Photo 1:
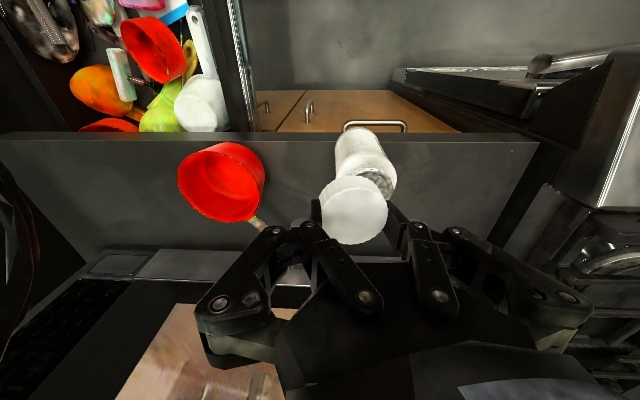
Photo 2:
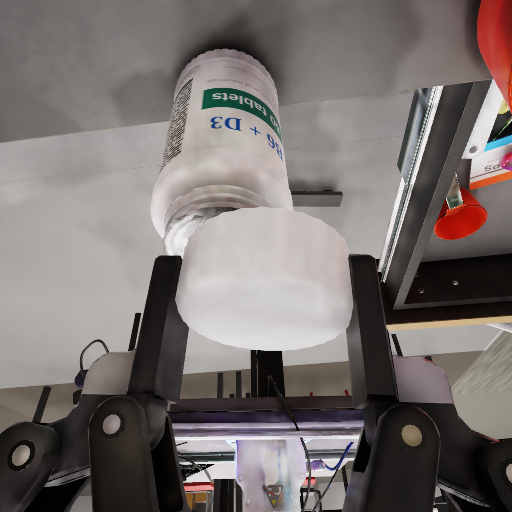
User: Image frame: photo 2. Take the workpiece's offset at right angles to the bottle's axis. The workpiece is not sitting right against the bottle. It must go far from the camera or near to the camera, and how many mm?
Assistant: Far from the camera, by 7 mm.

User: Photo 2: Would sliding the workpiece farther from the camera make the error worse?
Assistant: No

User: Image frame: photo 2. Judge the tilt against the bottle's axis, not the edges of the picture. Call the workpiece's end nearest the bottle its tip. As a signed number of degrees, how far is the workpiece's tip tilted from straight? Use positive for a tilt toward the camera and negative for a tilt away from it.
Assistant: +3°

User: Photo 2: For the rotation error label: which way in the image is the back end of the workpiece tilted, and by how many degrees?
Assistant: Left, 5°

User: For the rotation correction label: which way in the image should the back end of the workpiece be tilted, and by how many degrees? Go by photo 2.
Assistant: Right, 5°

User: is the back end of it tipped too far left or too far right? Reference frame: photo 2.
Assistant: left

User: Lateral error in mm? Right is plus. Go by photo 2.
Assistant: 15 mm

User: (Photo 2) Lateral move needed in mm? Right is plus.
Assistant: -15 mm
